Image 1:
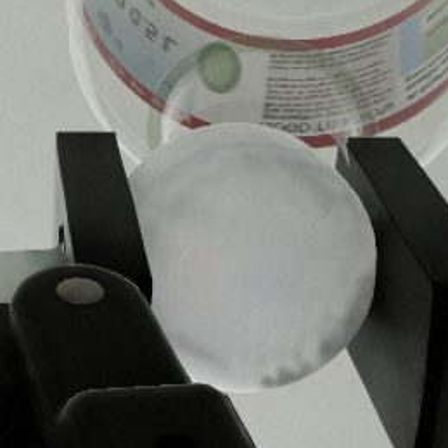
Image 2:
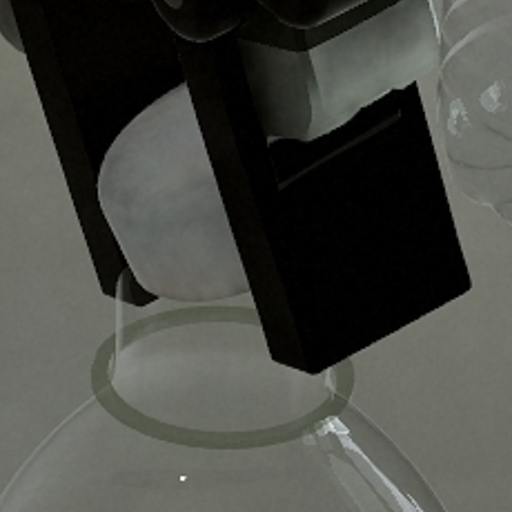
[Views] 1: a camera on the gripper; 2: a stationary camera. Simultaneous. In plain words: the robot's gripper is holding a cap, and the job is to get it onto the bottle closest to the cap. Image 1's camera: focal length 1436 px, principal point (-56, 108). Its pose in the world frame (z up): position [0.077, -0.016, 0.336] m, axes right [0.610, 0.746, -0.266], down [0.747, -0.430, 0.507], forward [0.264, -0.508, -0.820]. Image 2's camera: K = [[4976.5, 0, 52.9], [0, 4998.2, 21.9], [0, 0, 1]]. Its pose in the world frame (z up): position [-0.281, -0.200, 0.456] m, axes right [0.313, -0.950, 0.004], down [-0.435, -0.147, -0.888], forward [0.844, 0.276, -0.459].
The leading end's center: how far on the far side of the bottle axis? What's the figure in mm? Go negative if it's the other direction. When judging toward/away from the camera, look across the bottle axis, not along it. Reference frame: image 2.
0.9
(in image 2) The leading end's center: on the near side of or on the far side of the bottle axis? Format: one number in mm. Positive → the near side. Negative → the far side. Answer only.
-0.9
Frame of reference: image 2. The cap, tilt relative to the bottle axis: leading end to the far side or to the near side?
far side
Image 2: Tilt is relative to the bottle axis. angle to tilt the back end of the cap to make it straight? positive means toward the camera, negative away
-1.8°
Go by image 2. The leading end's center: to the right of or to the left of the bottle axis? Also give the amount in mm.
right, 3.4 mm
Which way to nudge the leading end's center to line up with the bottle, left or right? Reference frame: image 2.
left
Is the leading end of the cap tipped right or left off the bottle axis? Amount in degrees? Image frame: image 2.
right, 25.7°
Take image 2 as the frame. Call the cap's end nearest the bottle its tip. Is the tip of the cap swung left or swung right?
It's swung right.
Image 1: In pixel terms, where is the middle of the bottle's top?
(251, 182)
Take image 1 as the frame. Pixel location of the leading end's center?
(230, 244)
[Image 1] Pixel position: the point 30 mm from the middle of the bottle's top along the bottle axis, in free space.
(224, 348)
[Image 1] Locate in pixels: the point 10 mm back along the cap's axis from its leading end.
(247, 269)
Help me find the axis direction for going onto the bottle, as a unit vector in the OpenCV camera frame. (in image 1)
[0.27, -0.51, 0.82]
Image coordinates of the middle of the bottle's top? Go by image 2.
(224, 289)
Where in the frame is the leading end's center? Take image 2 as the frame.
(259, 217)
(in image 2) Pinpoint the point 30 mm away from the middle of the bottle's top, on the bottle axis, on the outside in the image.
(230, 32)
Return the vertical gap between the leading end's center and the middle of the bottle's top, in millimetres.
8.2 mm
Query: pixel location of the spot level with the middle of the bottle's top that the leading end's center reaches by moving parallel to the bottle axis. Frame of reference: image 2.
(257, 285)
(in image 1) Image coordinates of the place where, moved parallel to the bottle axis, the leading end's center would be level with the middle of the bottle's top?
(238, 204)
